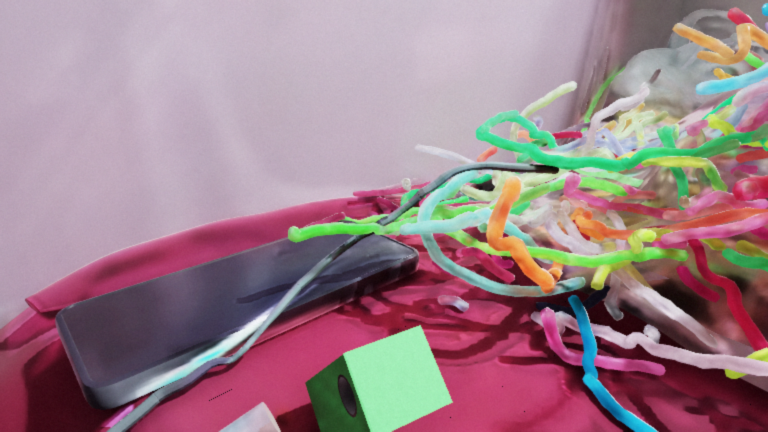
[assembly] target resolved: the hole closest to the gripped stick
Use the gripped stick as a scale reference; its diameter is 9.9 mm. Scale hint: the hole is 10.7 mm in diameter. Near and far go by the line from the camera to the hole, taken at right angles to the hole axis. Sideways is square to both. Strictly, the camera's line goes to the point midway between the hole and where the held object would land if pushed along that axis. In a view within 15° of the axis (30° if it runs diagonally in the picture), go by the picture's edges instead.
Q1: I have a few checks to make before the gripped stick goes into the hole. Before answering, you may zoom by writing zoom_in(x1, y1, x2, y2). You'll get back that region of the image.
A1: zoom_in(240, 262, 410, 432)
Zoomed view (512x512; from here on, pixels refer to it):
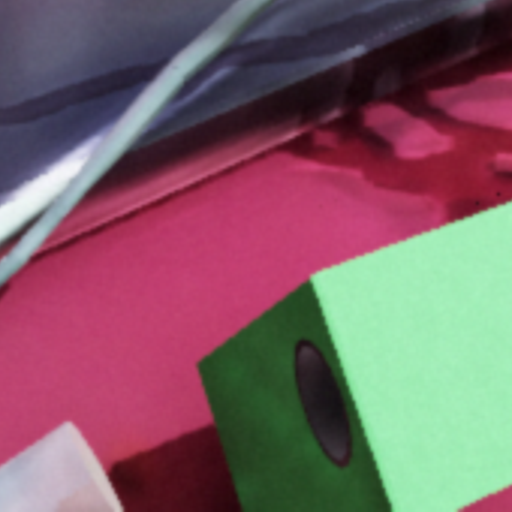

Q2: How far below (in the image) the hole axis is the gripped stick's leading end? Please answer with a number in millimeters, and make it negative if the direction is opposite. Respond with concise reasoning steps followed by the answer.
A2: Leading end at (95, 469), hole at (321, 402)
Gap along the axis ≈ 21.3 mm
Pushed straight in, it lands at (307, 383)
Its miss has a component of 22.8 px toward the top of the picture
Scale that way ≈ 10.87 px/mm
Offset = 22.8 / 10.87 = 2.1 mm
Final answer: -2.1

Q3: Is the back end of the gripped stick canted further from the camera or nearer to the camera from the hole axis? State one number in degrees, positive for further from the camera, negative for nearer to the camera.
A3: +16

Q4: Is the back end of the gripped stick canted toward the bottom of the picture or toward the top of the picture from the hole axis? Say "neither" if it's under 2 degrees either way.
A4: down

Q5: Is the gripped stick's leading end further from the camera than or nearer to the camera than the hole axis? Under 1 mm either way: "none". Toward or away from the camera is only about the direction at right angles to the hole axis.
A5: further

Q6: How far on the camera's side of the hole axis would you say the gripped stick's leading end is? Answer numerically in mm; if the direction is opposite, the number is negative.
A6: -2.3
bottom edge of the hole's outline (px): (341, 459)
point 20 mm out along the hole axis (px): (120, 485)
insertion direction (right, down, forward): [0.86, -0.19, 0.47]
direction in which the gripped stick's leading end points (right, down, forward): [0.82, -0.50, 0.29]
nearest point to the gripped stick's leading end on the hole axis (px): (106, 491)
